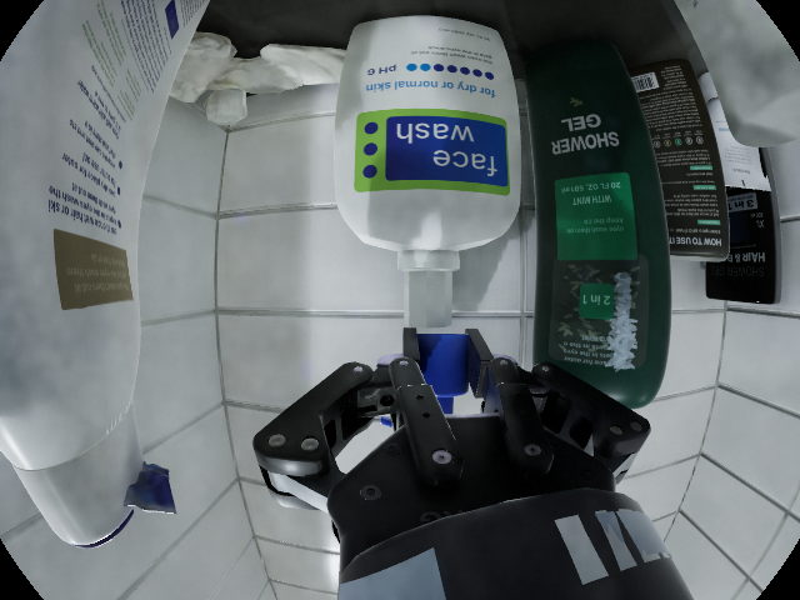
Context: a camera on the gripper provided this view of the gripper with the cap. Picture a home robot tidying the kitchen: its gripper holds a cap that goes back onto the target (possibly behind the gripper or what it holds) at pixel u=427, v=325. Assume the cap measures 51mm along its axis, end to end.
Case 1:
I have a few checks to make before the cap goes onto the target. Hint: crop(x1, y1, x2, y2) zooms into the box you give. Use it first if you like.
crop(390, 290, 530, 430)
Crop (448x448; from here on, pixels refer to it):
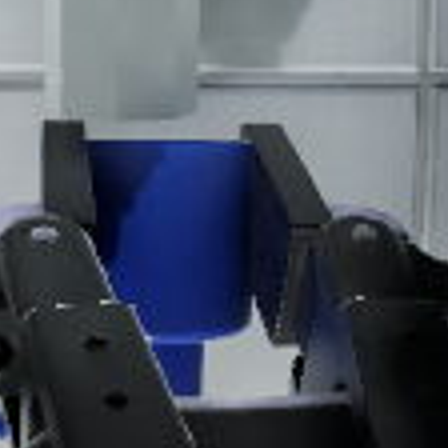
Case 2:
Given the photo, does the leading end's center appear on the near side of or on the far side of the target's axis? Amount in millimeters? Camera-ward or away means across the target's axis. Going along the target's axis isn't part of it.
Can't tell exactly from this view: probably between 17 mm to the near side and 4 mm to the far side. A closer look or another angle would help.
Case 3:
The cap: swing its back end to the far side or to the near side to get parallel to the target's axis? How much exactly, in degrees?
Far side, 9.9 degrees
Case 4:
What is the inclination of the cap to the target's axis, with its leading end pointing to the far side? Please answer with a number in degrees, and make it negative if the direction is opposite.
9.9
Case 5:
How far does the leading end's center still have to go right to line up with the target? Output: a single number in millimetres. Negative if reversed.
-7
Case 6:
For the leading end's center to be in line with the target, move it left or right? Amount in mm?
Left, 7 mm
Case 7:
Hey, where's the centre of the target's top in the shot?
[121, 112]
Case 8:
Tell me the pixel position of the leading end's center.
[165, 141]
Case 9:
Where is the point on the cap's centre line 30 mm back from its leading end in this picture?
[162, 321]
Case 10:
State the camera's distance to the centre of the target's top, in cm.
17.0 cm
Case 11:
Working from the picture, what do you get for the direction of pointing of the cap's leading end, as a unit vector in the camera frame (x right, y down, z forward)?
[0.02, -0.99, 0.12]
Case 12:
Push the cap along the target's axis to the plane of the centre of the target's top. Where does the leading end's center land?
[166, 112]
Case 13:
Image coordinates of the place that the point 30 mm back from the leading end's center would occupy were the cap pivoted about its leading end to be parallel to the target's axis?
[161, 314]
